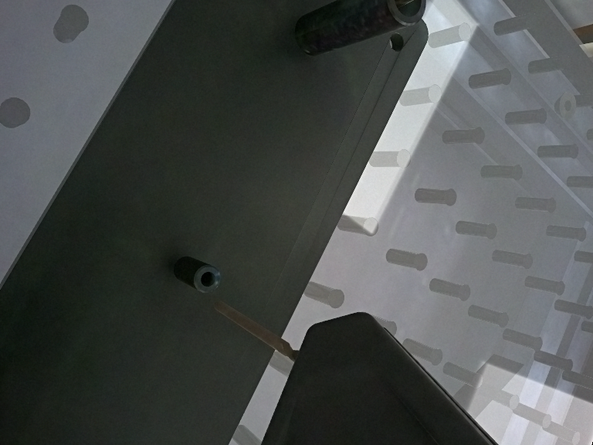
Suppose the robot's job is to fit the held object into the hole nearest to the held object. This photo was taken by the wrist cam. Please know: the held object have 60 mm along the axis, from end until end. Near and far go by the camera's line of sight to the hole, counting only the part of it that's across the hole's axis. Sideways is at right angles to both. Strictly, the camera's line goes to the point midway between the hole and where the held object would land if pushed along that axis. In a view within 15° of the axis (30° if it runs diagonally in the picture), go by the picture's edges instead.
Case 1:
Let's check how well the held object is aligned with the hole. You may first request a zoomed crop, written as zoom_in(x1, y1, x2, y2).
zoom_in(180, 240, 290, 350)
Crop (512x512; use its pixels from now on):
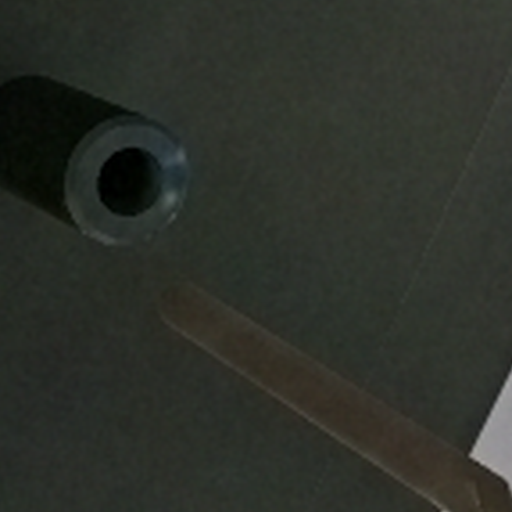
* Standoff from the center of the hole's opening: 1.6 mm
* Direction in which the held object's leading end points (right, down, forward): [-0.51, -0.12, 0.85]
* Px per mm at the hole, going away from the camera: 18.8
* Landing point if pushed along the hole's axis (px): (165, 295)
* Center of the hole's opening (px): (130, 182)
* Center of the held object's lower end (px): (178, 302)
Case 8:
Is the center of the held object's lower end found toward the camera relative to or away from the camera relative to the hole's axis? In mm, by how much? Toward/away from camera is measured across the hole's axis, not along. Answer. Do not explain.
Away, 4.5 mm
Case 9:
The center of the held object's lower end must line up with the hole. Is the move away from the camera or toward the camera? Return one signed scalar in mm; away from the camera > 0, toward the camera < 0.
-4.5
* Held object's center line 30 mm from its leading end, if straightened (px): (478, 469)
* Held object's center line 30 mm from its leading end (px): (477, 498)
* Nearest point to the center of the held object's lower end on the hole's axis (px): (142, 188)
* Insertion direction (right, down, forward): [-0.51, -0.09, 0.86]
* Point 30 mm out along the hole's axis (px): (418, 317)
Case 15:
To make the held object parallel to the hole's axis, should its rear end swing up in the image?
Yes
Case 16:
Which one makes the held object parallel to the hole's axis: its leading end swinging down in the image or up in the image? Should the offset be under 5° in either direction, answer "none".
none
